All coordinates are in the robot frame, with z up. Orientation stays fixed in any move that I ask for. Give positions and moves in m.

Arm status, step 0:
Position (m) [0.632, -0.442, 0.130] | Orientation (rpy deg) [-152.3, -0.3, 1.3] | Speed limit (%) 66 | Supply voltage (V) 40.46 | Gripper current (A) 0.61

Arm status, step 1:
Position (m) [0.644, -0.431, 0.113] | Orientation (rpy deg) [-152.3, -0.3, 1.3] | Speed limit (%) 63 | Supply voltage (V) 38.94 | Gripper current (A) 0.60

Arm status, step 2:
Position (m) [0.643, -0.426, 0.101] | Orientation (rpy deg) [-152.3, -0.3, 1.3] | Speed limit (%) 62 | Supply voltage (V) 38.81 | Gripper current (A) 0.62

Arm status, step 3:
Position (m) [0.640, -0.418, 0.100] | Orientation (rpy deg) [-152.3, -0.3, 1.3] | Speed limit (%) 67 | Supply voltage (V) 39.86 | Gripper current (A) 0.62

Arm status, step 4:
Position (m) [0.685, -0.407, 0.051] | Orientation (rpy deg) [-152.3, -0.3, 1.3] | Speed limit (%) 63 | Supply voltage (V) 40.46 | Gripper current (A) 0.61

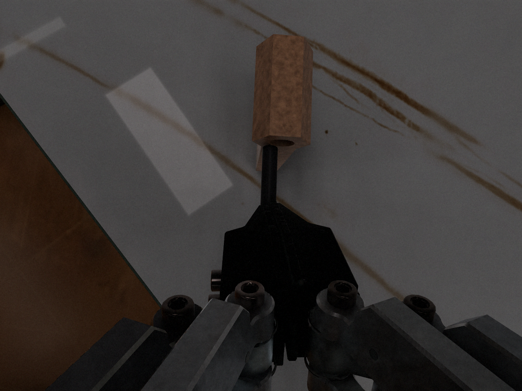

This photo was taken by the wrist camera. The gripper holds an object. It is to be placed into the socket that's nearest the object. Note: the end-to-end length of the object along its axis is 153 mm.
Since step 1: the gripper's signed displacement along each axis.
[0.041, 0.024, -0.062]
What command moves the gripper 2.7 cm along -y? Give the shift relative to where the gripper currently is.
[0.000, -0.027, 0.000]
